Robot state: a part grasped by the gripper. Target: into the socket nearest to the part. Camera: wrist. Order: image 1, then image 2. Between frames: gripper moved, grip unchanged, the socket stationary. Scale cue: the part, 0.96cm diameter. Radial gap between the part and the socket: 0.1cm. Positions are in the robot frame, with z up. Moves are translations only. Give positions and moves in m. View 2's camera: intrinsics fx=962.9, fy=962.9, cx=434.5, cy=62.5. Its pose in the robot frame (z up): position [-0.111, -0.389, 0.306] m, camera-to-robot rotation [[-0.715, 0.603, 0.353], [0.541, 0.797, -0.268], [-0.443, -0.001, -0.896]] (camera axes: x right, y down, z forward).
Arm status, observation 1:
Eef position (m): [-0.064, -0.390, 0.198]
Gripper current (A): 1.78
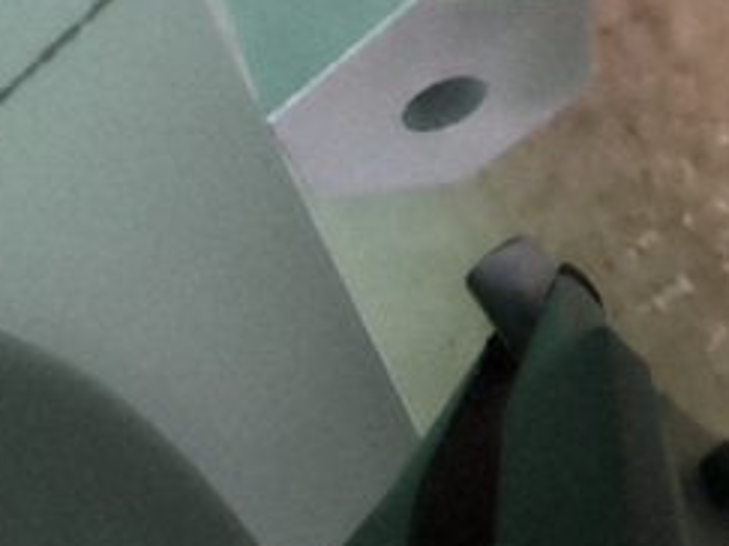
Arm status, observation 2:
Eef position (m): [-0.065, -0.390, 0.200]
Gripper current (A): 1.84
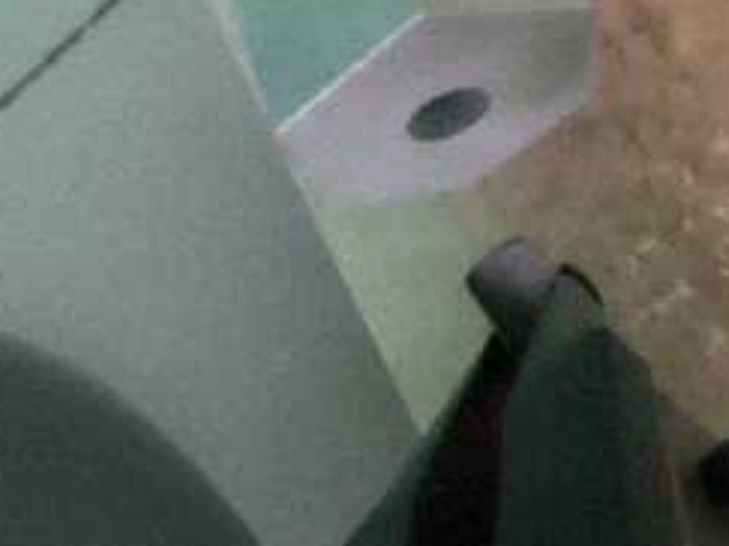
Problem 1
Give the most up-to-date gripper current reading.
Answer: 1.84 A

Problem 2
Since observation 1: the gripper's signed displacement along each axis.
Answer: [-0.001, 0.000, 0.002]

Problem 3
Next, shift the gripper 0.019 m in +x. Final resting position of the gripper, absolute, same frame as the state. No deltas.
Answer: [-0.046, -0.390, 0.200]
